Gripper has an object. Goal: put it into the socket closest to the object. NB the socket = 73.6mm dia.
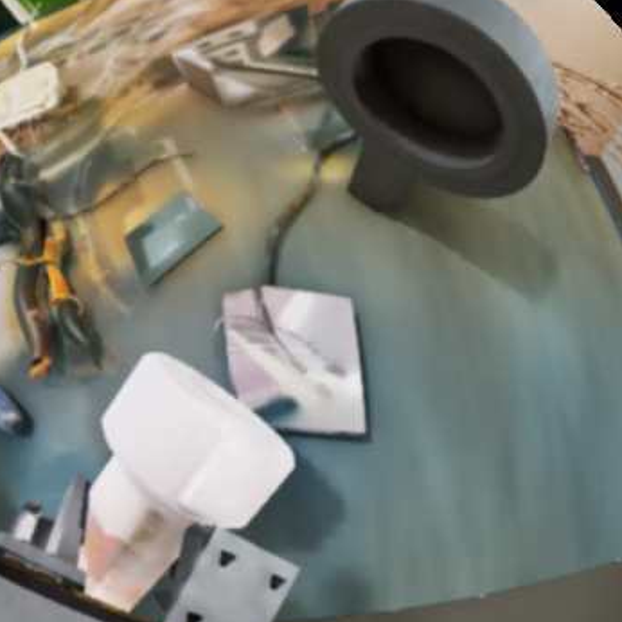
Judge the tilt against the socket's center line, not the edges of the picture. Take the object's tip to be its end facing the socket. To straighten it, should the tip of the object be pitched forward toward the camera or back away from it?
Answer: The tip should be pitched back away from the camera.

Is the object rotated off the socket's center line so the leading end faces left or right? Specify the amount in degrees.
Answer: 0°

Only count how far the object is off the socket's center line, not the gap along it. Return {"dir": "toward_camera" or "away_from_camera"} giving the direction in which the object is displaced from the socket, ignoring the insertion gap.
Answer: {"dir": "away_from_camera"}

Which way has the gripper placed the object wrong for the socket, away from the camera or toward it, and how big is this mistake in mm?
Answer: Away from the camera, 16.5 mm.

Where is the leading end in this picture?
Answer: [225, 401]

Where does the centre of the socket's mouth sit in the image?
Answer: [425, 106]

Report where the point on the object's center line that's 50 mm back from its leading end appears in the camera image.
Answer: [154, 497]

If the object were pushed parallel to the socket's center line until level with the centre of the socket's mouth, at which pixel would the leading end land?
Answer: [415, 126]

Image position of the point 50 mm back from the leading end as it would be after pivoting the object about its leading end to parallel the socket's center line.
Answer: [151, 501]
